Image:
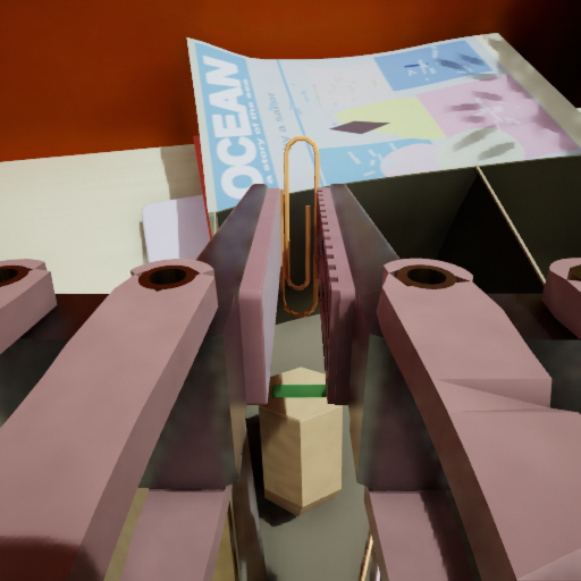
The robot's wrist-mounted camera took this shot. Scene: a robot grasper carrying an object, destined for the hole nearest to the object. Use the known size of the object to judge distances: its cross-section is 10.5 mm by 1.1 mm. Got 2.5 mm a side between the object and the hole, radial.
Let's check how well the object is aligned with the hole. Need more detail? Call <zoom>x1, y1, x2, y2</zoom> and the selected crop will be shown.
<zoom>170, 180, 420, 430</zoom>
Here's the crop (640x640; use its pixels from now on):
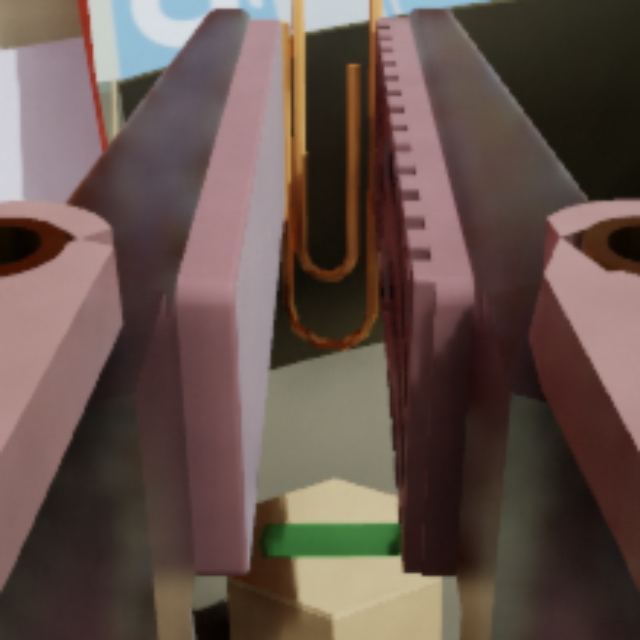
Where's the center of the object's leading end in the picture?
(330, 349)
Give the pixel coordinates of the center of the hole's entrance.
(334, 539)
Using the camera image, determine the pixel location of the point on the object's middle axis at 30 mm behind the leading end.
(329, 70)
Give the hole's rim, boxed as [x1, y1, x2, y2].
[263, 523, 404, 556]
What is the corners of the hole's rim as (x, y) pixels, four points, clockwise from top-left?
(267, 524), (402, 523), (404, 555), (263, 556)
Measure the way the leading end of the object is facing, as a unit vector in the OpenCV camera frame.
[0.01, 0.94, 0.34]
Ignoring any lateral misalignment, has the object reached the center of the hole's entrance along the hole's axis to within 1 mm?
No
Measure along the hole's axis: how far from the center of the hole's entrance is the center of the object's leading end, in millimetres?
22 mm
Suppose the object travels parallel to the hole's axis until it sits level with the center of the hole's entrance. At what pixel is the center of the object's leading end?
(335, 523)
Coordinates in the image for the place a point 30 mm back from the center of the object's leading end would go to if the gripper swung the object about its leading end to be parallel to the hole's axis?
(322, 71)
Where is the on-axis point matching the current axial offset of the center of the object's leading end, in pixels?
(329, 362)
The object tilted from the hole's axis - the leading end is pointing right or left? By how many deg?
Left, 1°
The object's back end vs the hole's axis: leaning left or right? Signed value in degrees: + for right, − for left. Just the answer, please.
1
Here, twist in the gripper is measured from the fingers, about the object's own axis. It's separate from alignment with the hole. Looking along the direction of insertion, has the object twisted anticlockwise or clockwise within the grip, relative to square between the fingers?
clockwise
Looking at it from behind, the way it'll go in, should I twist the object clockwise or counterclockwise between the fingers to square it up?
counterclockwise
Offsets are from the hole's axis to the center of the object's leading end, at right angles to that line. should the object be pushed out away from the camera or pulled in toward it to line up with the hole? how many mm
pulled in toward the camera, 3 mm
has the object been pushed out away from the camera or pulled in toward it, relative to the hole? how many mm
pushed out away from the camera, 3 mm
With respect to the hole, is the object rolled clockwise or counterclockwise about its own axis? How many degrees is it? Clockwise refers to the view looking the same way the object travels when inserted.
Clockwise, 11°
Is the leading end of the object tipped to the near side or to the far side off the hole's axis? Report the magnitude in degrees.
Near side, 1°
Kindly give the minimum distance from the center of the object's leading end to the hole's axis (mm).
3 mm
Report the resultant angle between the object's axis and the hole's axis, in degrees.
2°
